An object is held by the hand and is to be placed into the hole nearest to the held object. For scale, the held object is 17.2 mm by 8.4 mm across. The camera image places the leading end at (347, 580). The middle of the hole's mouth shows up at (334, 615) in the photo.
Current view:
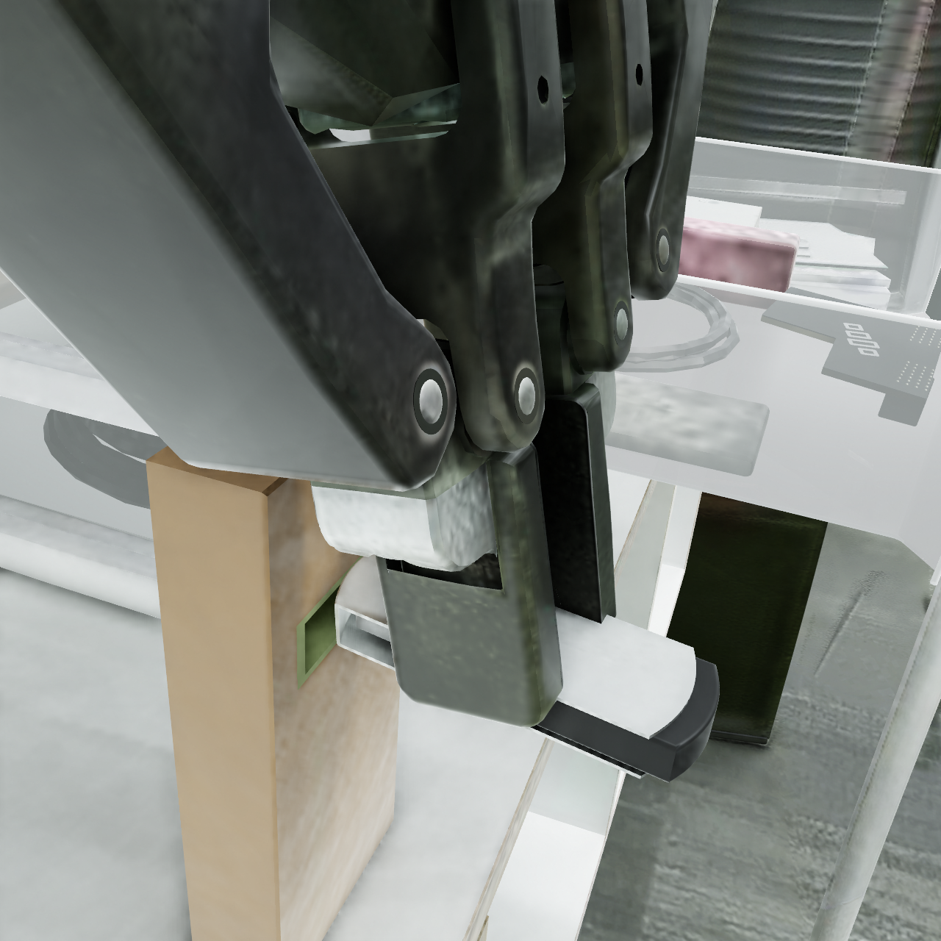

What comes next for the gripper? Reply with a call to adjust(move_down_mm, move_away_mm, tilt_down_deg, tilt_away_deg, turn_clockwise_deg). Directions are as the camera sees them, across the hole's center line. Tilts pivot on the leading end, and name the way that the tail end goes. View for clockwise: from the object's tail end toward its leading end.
adjust(5.5, 4.6, -5, 4, 7)
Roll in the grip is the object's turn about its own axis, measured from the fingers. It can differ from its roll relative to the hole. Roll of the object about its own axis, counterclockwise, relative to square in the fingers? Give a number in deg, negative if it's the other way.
8
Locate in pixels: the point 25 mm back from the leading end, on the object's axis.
(496, 642)
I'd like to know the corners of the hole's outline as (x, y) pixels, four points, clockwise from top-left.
(362, 560), (361, 607), (305, 674), (304, 624)
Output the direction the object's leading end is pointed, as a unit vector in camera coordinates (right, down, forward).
[-0.88, -0.30, 0.37]
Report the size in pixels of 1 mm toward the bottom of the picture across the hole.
6.6
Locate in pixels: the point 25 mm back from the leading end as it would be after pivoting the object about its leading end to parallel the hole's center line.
(504, 627)
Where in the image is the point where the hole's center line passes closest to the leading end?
(347, 619)
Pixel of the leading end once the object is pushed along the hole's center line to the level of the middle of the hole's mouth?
(334, 577)
